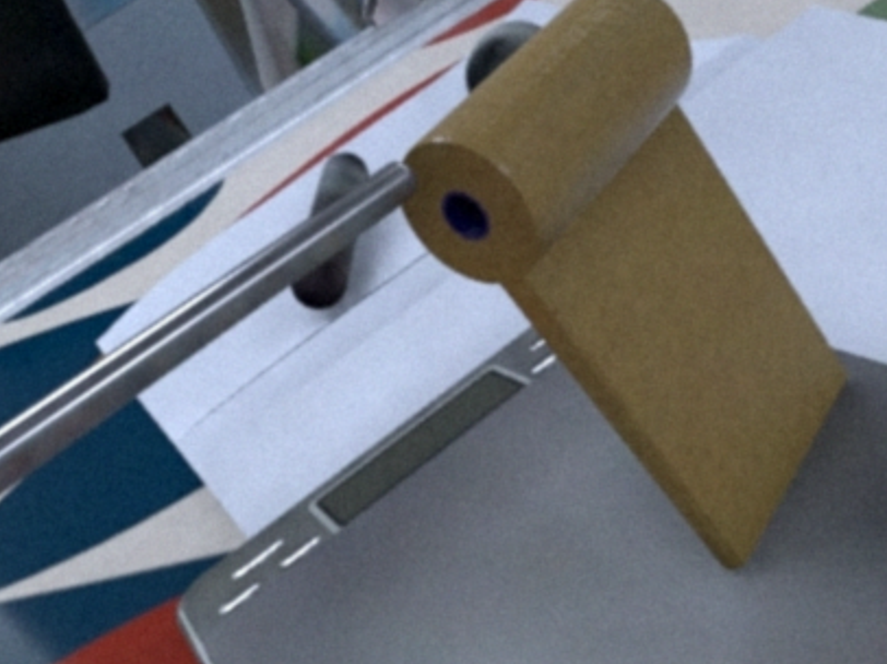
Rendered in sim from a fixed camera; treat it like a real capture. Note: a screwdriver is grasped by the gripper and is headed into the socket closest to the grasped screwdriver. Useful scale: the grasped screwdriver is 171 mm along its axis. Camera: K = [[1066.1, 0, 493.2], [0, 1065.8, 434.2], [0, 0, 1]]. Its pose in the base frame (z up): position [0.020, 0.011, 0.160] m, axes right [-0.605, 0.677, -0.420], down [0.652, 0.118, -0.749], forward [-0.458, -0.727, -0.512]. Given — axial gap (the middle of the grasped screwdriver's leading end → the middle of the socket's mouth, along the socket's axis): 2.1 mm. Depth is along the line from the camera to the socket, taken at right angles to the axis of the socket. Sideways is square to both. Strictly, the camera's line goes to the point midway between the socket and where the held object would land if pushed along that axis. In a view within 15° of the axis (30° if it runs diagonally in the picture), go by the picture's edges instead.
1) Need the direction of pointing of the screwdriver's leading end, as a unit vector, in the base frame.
[-0.99, -0.08, -0.10]

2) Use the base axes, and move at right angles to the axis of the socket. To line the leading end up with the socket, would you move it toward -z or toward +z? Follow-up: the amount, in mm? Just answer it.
-z, 7 mm

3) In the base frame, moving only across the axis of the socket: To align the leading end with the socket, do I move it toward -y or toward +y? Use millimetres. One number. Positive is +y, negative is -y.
+3

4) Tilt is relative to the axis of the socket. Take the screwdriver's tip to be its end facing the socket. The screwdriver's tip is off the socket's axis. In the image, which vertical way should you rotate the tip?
Up

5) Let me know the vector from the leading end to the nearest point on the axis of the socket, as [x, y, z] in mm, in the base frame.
[-0.4, 3.2, -6.6]
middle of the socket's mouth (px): (465, 216)
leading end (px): (405, 177)
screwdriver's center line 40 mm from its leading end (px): (105, 386)
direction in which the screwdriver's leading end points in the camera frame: [0.59, -0.58, 0.57]
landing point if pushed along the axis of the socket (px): (416, 166)
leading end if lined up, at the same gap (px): (454, 227)
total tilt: 6°
